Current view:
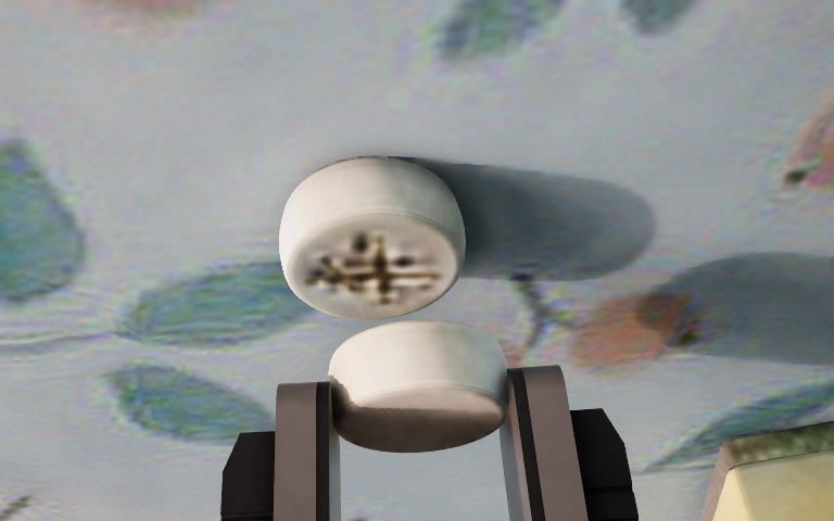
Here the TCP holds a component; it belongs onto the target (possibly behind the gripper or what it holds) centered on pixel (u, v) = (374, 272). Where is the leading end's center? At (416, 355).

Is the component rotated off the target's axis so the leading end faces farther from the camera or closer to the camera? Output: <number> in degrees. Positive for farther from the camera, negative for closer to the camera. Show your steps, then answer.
Leading end at (416, 355)
10 mm back along its center line: (421, 423)
If it were straight, that would be at (422, 419)
The difference has a component of 4.5 px farther from the camera
At about 3.66 px/mm, that's 4.5 / 3.66 = 1.2 mm
Its tail end leans asin(1.2 / 10) = 7° that way, so its leading end points closer to the camera
Answer: -7
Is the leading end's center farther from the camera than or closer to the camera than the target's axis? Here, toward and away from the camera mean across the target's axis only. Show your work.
Leading end at (416, 355), target at (374, 272)
Gap along the axis ≈ 5.3 mm
Pushed straight on, it lands at (413, 324)
Its miss has a component of 55.1 px farther from the camera
Scale that way ≈ 4.28 px/mm
Offset = 55.1 / 4.28 = 12.9 mm
Answer: farther
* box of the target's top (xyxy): [283, 213, 465, 323]
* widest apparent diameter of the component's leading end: 174 px
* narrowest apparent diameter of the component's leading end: 74 px
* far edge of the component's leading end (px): (418, 390)
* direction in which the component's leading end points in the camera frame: [-0.07, -0.86, 0.51]
